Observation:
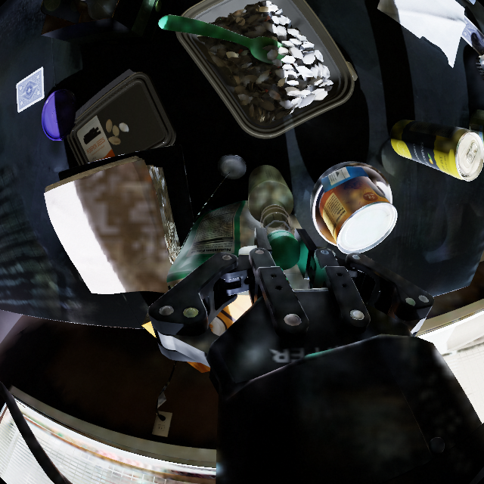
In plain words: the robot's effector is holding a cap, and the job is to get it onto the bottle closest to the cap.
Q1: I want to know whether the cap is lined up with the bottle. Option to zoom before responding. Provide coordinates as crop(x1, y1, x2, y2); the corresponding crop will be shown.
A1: crop(240, 190, 340, 290)
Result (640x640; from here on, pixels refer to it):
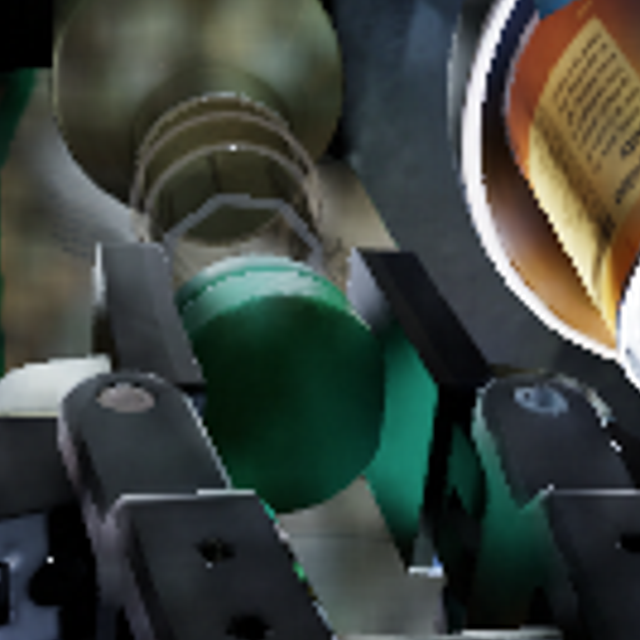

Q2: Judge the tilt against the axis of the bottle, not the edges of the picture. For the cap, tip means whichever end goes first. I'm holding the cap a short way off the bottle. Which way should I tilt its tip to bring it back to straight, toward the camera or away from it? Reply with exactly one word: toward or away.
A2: toward

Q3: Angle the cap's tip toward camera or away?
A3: toward

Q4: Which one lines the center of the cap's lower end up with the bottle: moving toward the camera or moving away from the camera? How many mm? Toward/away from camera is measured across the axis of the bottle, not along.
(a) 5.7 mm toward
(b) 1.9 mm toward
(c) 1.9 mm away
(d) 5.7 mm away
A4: a

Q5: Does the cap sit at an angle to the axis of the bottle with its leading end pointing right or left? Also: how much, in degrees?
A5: 6 deg left

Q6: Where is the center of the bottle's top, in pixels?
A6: (240, 269)

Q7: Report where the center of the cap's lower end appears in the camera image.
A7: (253, 358)

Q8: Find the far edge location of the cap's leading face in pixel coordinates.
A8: (274, 454)

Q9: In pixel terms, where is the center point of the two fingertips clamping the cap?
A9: (250, 321)

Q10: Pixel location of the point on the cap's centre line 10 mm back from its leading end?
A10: (268, 387)

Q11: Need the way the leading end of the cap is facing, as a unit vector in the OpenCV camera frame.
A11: [-0.02, -0.30, 0.95]

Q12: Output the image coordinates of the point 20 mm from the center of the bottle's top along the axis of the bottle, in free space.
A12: (258, 352)

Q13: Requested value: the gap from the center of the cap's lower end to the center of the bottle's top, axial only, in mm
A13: 11.6

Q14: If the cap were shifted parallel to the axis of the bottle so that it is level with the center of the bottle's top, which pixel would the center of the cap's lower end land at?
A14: (243, 311)

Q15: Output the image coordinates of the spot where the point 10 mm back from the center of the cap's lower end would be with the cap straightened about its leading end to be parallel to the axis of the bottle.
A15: (262, 403)
